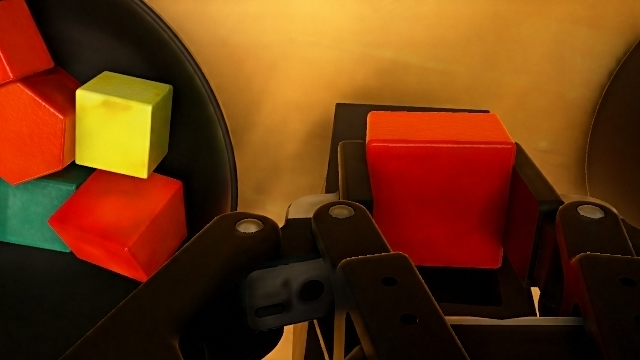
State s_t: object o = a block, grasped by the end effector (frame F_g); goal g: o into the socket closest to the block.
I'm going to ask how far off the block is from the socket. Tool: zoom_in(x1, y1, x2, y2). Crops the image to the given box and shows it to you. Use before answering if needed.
zoom_in(320, 80, 580, 340)
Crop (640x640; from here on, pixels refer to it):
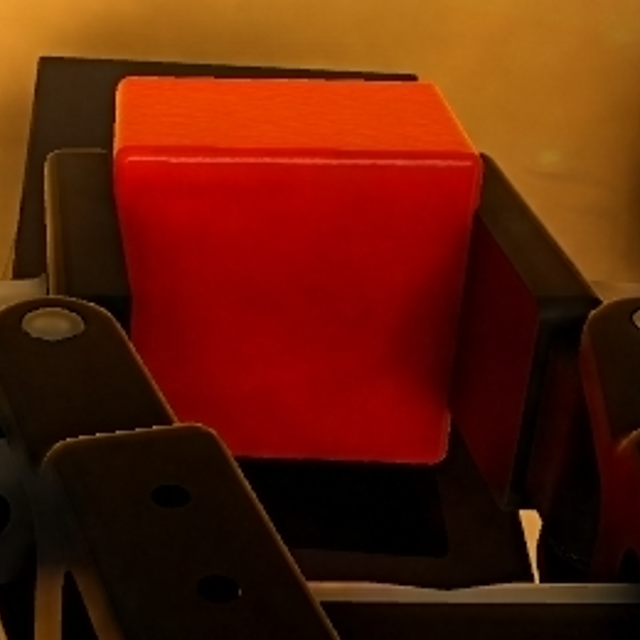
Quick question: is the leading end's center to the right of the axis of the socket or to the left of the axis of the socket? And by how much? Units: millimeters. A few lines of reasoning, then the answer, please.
Leading end at (266, 404), socket at (254, 442)
Gap along the axis ≈ 6.8 mm
Pushed straight in, it lands at (259, 444)
Its miss has a component of 5.0 px right
Scale that way ≈ 8.61 px/mm
Offset = 5.0 / 8.61 = 0.6 mm
Answer: right, 0.6 mm
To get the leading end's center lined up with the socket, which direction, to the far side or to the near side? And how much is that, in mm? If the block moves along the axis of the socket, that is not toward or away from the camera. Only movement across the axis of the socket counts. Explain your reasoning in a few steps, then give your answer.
Leading end at (266, 404), socket at (254, 442)
Gap along the axis ≈ 6.8 mm
Pushed straight in, it lands at (259, 444)
Its miss has a component of 1.0 px to the near side
Scale that way ≈ 6.19 px/mm
Offset = 1.0 / 6.19 = 0.2 mm
Answer: far side, 0.2 mm
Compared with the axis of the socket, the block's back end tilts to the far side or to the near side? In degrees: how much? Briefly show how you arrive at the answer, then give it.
If it were straight, the block would be seen about 45° from end-on
It's seen about 61° from end-on
Its back end leans 61 - 45 = 16° to the far side, so its leading end points to the near side
Answer: far side, 16 degrees
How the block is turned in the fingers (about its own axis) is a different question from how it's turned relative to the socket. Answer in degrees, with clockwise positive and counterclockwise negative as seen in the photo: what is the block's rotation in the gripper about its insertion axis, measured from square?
+4°
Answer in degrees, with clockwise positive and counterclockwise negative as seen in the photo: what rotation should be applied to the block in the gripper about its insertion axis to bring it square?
-4°
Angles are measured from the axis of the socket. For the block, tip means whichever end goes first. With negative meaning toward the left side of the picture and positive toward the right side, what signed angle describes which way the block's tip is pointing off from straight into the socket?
+5°
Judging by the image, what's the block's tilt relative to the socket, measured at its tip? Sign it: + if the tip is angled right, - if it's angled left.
5°
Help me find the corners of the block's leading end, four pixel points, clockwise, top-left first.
(111, 348), (407, 358), (446, 468), (107, 456)
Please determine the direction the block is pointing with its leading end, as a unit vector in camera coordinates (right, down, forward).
[0.01, 0.92, 0.40]
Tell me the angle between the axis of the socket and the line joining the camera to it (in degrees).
43 degrees
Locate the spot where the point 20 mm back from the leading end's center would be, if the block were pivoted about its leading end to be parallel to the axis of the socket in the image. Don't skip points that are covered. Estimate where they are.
(288, 273)
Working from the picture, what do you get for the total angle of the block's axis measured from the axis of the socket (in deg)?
17 degrees
